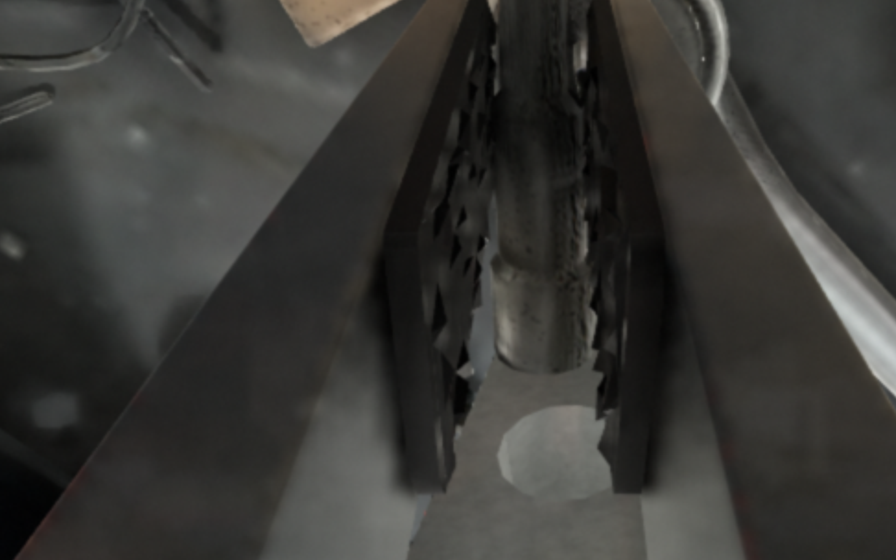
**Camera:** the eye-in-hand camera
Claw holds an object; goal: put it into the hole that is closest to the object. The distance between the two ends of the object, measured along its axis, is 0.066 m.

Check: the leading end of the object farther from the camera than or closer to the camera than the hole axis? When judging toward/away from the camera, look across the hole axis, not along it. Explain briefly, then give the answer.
Leading end at (544, 346), hole at (566, 449)
Gap along the axis ≈ 14.2 mm
Pushed straight in, it lands at (553, 424)
Its miss has a component of 26.0 px farther from the camera
Scale that way ≈ 5.03 px/mm
Offset = 26.0 / 5.03 = 5.2 mm
Answer: farther
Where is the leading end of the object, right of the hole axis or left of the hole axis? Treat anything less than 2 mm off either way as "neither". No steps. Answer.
neither
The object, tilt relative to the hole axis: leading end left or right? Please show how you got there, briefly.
Leading end at (544, 346)
30 mm back along its center line: (537, 142)
If it were straight, that would be at (519, 142)
The difference has a component of 18.3 px right
At about 8.45 px/mm, that's 18.3 / 8.45 = 2.2 mm
Its rear end leans asin(2.2 / 30) = 4° that way, so its leading end points left
Answer: left
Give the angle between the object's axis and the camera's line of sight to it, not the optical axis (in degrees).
53°
